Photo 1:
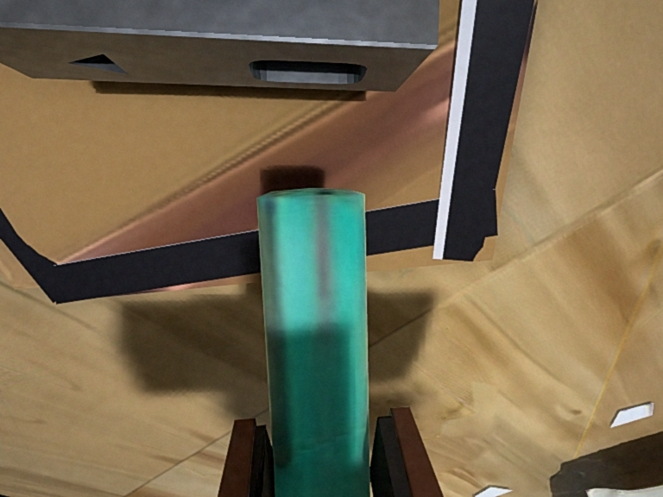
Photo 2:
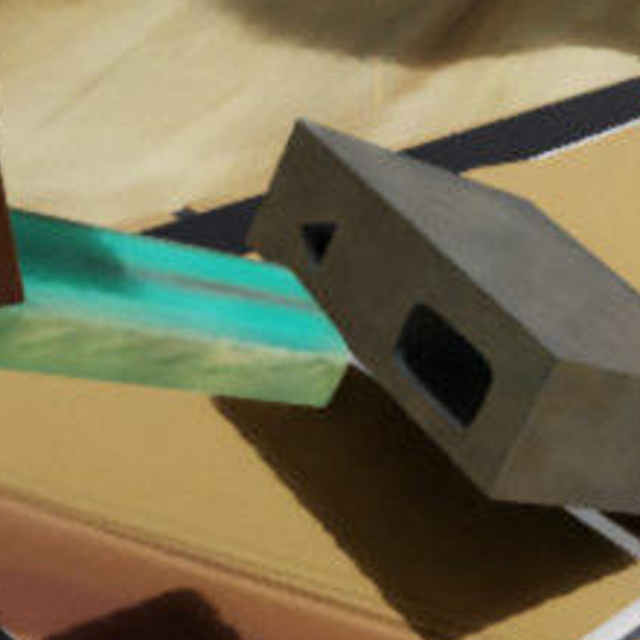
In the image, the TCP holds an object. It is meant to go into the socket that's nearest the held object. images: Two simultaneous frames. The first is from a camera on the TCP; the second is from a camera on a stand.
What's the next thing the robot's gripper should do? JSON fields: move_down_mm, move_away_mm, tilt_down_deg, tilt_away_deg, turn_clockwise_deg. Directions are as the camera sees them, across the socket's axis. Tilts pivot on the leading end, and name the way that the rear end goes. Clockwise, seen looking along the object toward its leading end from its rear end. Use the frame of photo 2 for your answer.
{"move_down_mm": 0.2, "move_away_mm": 0.3, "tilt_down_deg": -2, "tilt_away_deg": 1, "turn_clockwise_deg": -7}
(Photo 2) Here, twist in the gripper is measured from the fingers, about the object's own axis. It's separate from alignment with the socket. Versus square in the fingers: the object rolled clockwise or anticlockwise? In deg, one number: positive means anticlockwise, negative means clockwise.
-8
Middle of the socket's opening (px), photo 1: [308, 73]
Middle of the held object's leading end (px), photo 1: [310, 188]
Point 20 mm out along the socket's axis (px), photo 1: [308, 172]
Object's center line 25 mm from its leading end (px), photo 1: [314, 301]
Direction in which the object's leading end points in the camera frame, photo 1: [-0.03, -0.99, -0.15]
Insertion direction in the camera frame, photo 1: [0.00, -0.99, -0.12]
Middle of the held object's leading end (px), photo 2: [309, 336]
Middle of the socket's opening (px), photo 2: [441, 365]
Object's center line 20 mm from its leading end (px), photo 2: [172, 313]
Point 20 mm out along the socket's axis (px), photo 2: [329, 342]
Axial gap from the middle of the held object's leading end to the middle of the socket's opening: 23 mm
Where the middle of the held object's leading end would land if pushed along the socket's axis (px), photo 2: [442, 363]
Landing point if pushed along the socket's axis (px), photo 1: [309, 72]
